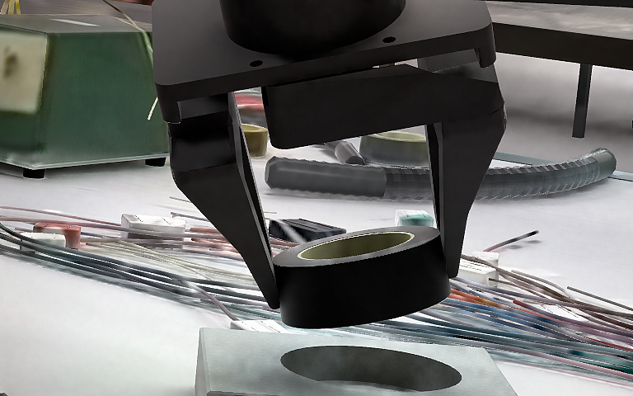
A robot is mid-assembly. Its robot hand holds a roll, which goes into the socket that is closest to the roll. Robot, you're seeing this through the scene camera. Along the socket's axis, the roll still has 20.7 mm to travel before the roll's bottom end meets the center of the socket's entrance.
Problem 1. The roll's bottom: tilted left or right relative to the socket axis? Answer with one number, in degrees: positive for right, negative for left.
15
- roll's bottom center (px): [366, 306]
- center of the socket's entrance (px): [371, 367]
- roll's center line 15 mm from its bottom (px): [358, 262]
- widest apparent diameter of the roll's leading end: 171 px
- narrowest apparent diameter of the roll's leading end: 34 px
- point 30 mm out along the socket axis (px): [379, 280]
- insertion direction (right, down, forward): [-0.09, 0.98, 0.15]
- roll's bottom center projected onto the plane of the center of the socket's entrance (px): [360, 366]
